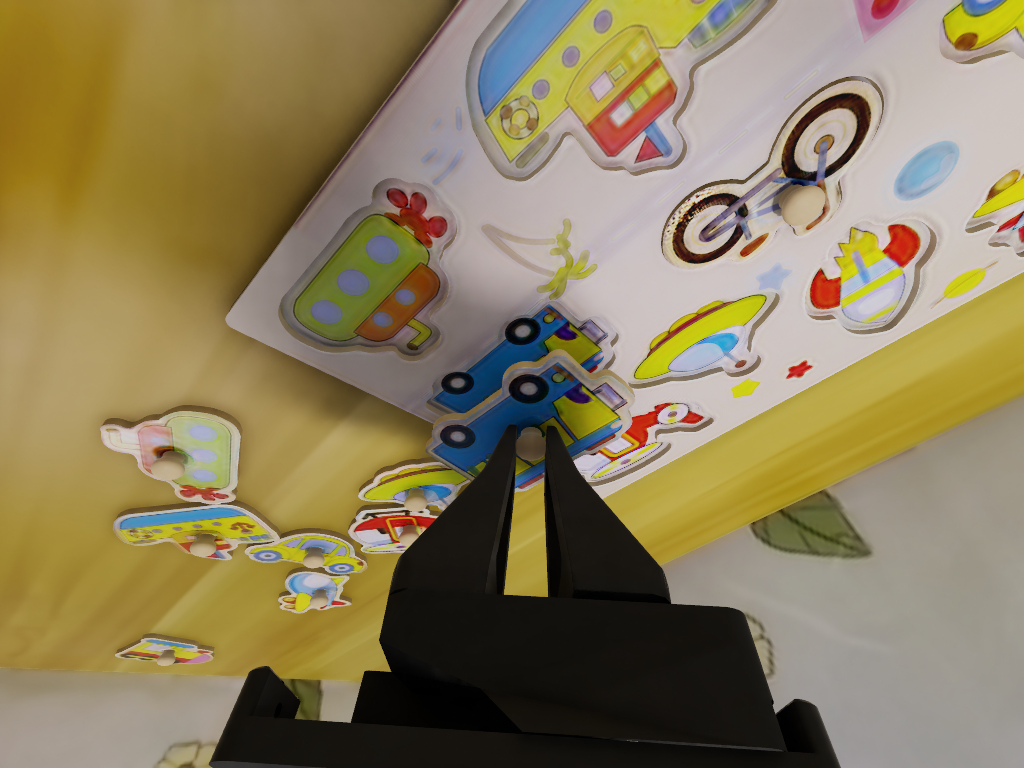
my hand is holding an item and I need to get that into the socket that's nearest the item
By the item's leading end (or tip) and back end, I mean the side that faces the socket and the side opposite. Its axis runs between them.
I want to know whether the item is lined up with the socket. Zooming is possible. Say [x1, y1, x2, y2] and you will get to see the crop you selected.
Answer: [420, 160, 750, 490]
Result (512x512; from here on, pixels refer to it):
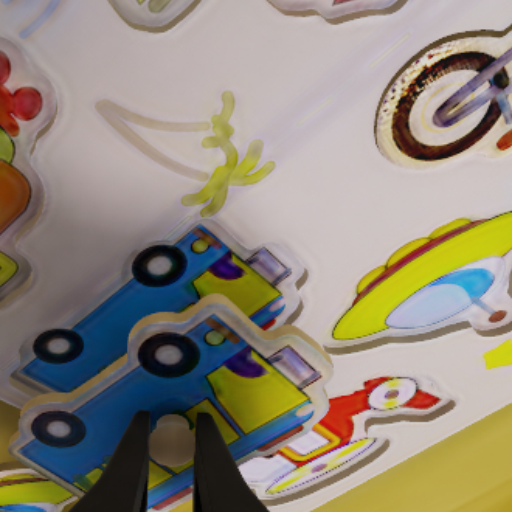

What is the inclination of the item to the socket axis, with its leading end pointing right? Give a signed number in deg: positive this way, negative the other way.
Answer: +9

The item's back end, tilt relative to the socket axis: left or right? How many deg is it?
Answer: 9° left

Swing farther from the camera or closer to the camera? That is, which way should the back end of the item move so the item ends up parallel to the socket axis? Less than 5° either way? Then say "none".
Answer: Farther

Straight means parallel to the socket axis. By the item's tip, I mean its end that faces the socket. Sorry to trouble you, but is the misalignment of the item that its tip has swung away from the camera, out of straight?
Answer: Yes

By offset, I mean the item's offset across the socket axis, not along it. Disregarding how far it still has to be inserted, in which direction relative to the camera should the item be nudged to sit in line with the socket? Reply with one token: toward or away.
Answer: toward

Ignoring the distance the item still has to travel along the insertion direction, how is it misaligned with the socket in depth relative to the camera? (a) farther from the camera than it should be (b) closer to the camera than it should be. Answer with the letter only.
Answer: a

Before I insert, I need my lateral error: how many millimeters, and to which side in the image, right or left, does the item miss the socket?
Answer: 2 mm, left

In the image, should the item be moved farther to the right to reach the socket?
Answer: Yes

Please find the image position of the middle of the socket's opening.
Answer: (162, 336)

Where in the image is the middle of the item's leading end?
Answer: (170, 412)

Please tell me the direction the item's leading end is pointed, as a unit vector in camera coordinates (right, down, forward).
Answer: [0.04, -0.65, 0.76]

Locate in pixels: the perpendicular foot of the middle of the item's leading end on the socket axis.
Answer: (176, 403)

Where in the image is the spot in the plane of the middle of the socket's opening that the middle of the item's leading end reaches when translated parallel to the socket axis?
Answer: (157, 344)

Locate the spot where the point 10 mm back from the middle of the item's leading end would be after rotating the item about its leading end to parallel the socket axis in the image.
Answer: (177, 444)
